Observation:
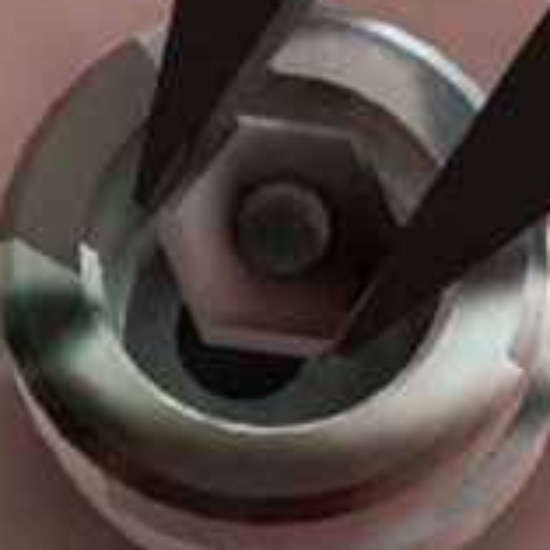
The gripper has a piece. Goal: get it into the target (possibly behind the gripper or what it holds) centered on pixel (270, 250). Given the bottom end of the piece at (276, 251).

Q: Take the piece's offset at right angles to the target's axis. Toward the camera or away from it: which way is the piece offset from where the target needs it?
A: Toward
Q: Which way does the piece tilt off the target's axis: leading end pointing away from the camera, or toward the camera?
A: away
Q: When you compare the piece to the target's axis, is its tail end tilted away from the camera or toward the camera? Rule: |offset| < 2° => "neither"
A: toward
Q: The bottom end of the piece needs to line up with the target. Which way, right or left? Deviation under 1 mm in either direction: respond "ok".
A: ok
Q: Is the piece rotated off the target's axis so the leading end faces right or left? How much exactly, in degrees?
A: 3° left
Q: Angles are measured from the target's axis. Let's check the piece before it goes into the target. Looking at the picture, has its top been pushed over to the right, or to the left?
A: Right
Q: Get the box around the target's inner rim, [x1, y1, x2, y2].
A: [85, 78, 455, 428]
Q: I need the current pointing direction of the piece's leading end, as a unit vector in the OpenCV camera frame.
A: [-0.07, 0.10, 0.99]
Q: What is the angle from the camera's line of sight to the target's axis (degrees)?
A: 20
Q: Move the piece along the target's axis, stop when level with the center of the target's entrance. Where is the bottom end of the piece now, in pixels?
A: (277, 272)
